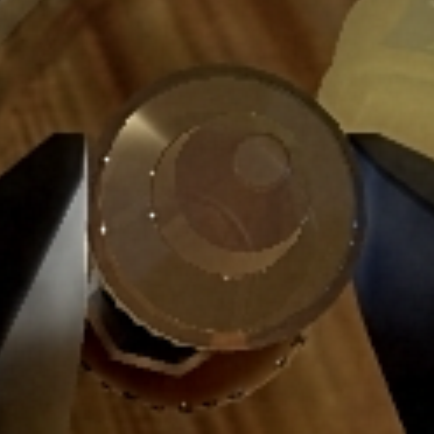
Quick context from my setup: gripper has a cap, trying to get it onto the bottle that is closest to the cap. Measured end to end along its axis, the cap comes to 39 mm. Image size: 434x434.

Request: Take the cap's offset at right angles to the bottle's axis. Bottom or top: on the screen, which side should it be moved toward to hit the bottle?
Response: bottom
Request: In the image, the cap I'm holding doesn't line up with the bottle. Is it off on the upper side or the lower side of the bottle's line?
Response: upper
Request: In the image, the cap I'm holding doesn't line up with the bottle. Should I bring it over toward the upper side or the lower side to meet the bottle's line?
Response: lower
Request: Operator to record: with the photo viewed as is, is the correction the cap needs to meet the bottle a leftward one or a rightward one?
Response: Leftward
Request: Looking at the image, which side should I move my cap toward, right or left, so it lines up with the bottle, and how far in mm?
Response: Left, 7.2 mm
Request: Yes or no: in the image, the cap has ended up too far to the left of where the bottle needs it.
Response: No
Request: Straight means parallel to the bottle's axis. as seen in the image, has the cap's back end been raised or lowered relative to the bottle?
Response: it's been raised.
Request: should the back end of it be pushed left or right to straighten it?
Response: left
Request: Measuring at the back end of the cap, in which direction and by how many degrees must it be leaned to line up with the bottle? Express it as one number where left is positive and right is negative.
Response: +8°
